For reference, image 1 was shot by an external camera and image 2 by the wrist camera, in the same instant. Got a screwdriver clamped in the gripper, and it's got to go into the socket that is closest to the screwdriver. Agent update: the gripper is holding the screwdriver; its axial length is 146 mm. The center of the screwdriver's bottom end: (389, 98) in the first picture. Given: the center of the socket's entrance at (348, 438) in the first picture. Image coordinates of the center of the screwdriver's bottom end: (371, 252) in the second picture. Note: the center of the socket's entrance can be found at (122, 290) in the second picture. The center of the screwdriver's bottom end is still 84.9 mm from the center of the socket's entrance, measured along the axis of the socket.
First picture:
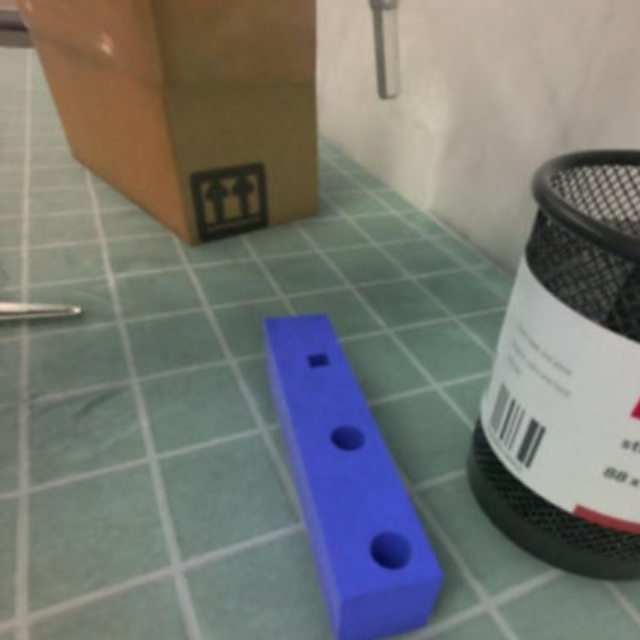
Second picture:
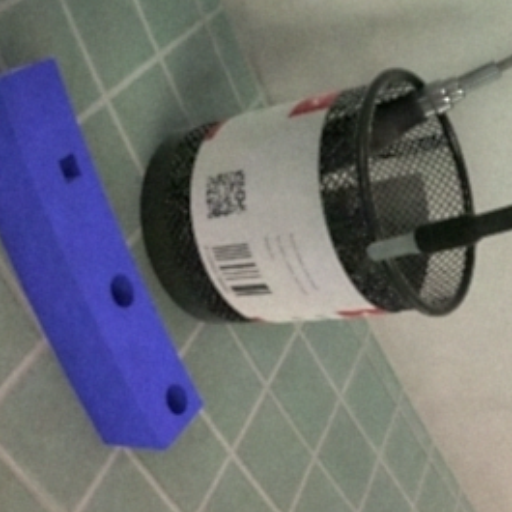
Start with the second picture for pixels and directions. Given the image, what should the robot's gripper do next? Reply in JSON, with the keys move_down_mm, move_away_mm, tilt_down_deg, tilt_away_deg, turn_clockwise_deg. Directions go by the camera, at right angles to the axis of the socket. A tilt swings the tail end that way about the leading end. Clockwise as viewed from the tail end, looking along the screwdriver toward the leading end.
{"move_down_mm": 4.0, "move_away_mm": -2.6, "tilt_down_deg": 5, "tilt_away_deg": 10, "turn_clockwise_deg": 0}
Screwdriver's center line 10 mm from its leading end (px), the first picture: (386, 29)
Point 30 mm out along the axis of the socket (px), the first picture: (354, 354)
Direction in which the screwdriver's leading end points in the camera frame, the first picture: [0.07, 0.79, 0.61]
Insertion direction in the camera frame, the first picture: [-0.09, 0.72, 0.69]
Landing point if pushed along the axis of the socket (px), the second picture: (126, 277)
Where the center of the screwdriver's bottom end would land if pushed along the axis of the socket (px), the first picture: (359, 430)
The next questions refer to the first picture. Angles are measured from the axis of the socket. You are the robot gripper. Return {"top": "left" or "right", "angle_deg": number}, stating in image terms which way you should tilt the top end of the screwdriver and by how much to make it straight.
{"top": "right", "angle_deg": 9.4}
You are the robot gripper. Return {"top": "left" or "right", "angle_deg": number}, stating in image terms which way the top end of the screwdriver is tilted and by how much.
{"top": "left", "angle_deg": 9.4}
